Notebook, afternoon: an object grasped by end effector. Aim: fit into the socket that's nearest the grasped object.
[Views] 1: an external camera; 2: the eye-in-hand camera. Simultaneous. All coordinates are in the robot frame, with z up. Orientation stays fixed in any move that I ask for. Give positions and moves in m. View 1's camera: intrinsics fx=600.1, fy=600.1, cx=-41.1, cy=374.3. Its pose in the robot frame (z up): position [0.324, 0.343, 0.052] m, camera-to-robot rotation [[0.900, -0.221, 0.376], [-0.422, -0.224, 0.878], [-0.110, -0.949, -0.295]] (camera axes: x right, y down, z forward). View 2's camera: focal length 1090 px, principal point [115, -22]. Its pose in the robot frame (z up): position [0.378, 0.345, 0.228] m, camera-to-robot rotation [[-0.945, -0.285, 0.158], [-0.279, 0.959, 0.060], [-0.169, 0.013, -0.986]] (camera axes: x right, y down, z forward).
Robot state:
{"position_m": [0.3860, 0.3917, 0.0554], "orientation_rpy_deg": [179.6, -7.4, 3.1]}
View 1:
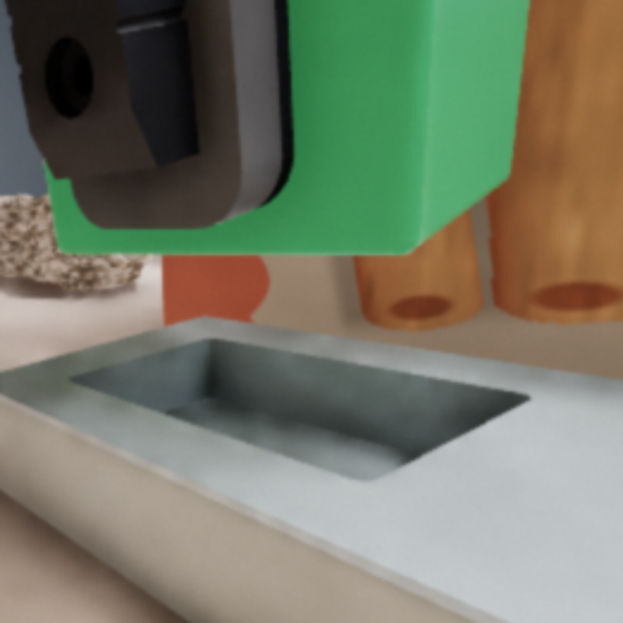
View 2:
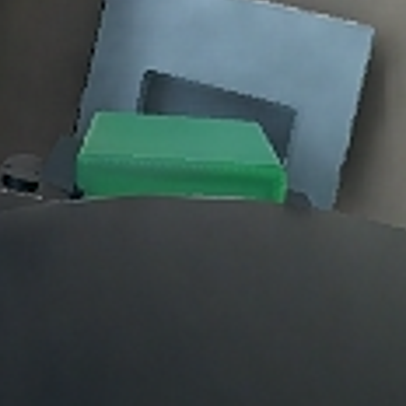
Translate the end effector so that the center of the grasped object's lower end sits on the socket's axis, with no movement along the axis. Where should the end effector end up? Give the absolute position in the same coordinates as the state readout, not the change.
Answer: [0.3843, 0.3887, 0.0554]
